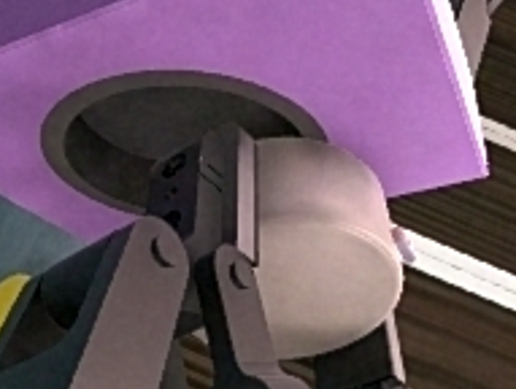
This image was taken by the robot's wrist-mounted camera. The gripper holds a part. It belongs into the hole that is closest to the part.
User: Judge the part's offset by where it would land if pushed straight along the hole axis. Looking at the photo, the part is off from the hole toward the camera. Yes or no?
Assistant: No

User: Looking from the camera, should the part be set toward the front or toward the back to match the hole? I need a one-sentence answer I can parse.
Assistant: It should be set toward the front.

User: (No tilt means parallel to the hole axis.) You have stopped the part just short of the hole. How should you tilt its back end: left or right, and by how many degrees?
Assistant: Left, 2°

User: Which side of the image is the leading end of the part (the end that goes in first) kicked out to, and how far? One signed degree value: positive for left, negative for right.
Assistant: 2°

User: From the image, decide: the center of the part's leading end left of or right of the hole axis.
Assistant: right

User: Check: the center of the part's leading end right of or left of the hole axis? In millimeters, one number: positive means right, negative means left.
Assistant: 23.1

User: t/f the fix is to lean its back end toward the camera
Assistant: false
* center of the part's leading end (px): (280, 217)
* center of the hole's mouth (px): (189, 161)
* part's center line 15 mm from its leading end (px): (284, 261)
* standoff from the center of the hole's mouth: 8.0 mm
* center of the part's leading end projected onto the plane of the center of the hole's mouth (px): (280, 190)
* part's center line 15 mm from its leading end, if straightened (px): (281, 270)
